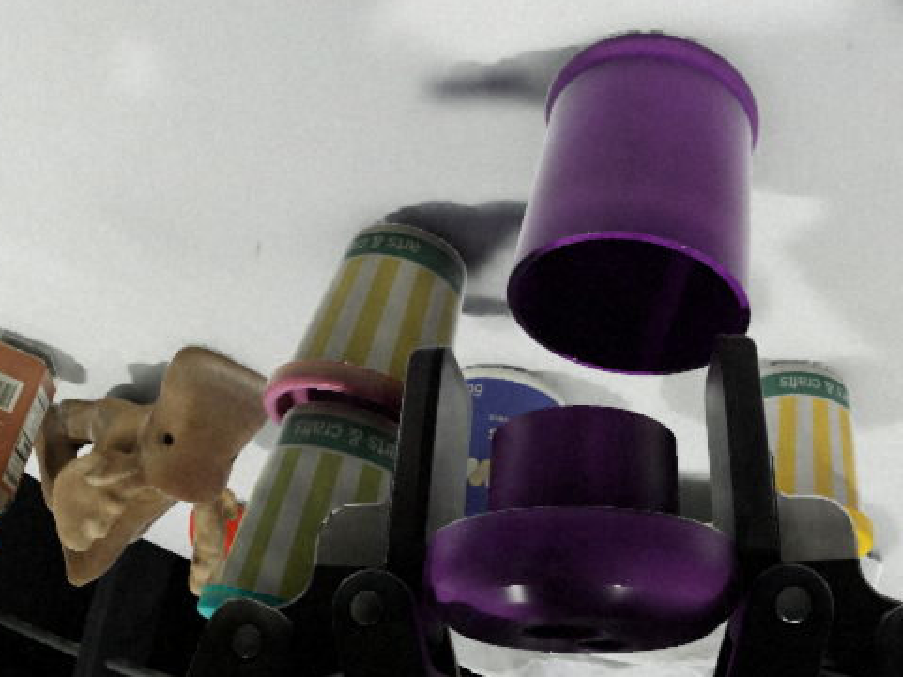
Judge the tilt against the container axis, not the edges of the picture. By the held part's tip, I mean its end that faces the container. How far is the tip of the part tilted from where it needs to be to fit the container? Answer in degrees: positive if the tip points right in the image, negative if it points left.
-7°
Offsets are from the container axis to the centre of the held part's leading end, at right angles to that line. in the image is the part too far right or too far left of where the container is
too far left
